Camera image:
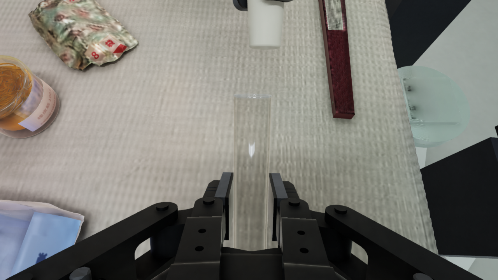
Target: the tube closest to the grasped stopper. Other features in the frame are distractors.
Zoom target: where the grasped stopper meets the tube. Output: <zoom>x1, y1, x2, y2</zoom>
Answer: <zoom>180, 0, 350, 170</zoom>
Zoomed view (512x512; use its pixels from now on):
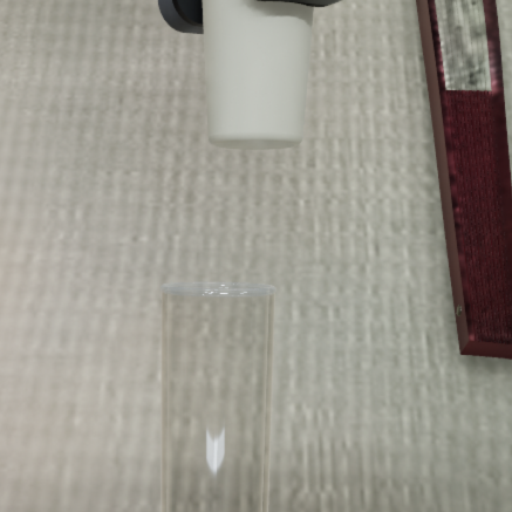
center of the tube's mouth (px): (218, 285)
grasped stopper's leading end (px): (255, 145)
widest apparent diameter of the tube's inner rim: 100 px
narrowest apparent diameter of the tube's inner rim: 7 px
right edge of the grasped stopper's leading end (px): (302, 145)
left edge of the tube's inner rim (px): (167, 284)
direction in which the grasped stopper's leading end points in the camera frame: [-0.01, 0.97, 0.23]
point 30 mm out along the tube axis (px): (221, 103)
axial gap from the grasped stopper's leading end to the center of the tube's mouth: 23.8 mm
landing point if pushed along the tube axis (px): (251, 284)
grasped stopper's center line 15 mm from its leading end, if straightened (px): (257, 52)

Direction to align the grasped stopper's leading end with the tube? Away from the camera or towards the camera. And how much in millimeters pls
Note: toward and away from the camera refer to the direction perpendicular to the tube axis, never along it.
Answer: Hard to tell from this view: probably between 13.0 mm towards and 0.0 mm. A closer look or another angle would help.

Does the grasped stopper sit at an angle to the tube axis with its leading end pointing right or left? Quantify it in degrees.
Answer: 0°
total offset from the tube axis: 7.3 mm
